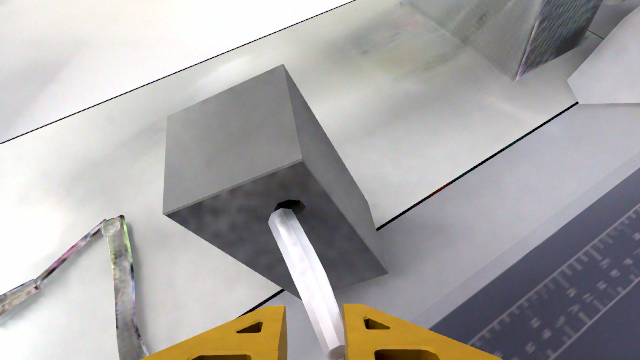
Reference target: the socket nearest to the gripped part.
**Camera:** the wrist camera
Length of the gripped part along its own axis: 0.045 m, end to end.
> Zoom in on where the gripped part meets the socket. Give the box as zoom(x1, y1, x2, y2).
zoom(210, 150, 390, 330)
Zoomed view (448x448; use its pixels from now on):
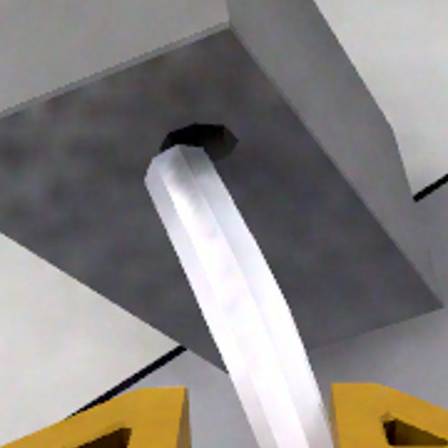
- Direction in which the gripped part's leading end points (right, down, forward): [-0.36, -0.52, 0.78]
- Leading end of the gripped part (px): (179, 173)

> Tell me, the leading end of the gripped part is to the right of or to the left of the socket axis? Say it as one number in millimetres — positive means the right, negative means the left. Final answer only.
-3

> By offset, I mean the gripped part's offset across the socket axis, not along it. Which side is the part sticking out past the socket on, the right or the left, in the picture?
left

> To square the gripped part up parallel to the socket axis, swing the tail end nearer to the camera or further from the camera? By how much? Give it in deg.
20 degrees further

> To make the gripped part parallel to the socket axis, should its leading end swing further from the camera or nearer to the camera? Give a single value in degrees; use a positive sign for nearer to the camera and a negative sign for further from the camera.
+20
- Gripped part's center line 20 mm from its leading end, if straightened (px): (203, 335)
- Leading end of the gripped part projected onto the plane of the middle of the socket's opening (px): (175, 149)
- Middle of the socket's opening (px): (199, 145)
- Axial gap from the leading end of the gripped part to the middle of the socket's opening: 3 mm
